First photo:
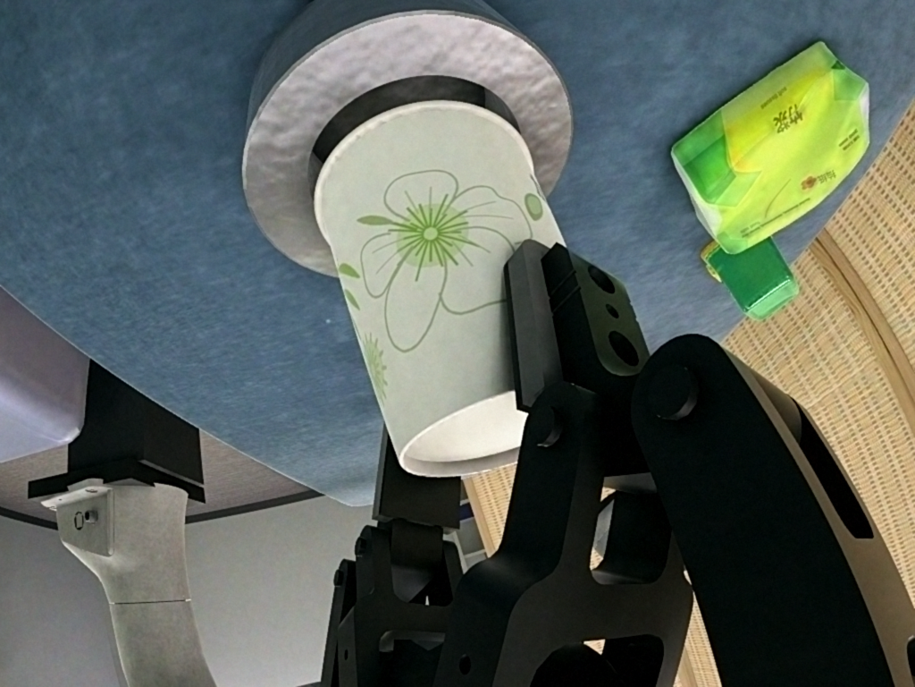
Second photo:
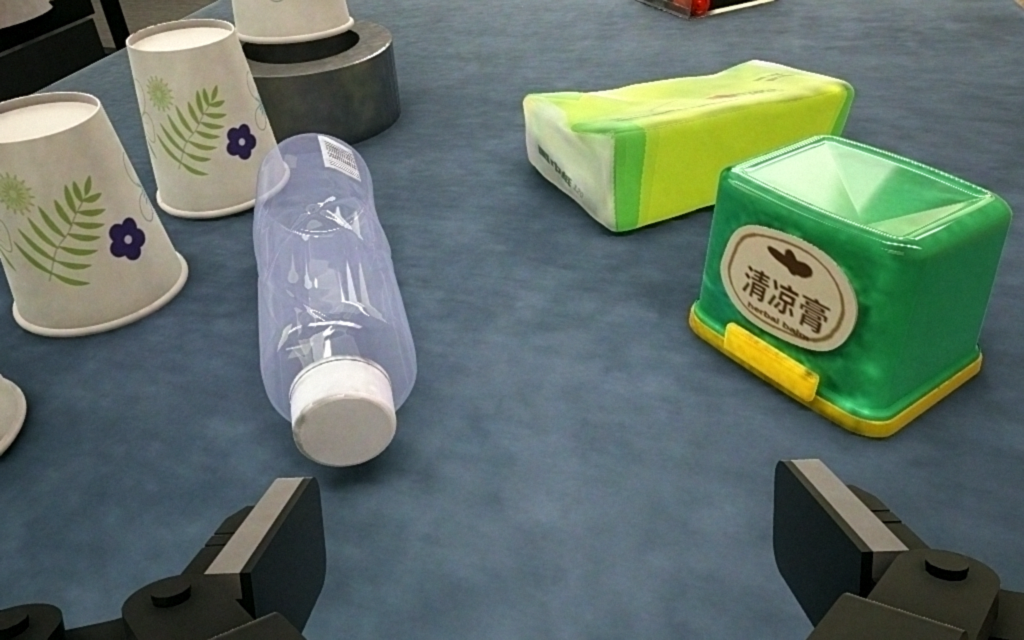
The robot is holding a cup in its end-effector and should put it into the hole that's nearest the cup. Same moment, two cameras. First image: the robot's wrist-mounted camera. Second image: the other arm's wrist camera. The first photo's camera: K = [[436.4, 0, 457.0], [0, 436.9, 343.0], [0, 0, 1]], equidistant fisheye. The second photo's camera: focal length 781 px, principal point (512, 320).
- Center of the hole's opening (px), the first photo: (418, 174)
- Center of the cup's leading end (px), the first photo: (426, 200)
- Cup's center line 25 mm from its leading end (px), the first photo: (444, 250)
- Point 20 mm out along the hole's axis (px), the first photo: (433, 213)
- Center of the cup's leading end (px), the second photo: (292, 30)
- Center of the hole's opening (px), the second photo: (298, 43)
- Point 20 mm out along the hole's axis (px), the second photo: (292, 11)
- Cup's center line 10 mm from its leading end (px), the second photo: (289, 13)
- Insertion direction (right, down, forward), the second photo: [0.04, 0.80, 0.60]
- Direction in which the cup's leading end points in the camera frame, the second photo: [0.05, 0.84, 0.54]
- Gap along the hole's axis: 9.4 mm
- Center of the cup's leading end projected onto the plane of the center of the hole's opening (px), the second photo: (296, 45)
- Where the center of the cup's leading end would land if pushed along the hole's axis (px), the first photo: (419, 183)
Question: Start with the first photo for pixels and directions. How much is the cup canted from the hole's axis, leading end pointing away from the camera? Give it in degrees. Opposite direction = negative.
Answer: 4
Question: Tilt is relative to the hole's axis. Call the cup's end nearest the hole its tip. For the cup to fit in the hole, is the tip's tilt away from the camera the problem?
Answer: Yes
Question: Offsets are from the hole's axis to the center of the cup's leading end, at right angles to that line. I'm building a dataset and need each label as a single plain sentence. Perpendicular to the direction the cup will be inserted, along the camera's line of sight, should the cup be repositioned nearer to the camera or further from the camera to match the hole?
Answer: It should be repositioned nearer to the camera.
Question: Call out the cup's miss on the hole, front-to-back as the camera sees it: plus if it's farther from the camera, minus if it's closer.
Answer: +4.0 mm
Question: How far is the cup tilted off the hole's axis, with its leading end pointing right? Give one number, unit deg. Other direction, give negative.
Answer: 1
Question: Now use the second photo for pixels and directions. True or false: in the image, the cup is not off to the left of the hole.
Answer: False
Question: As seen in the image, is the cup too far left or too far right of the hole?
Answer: Too far left
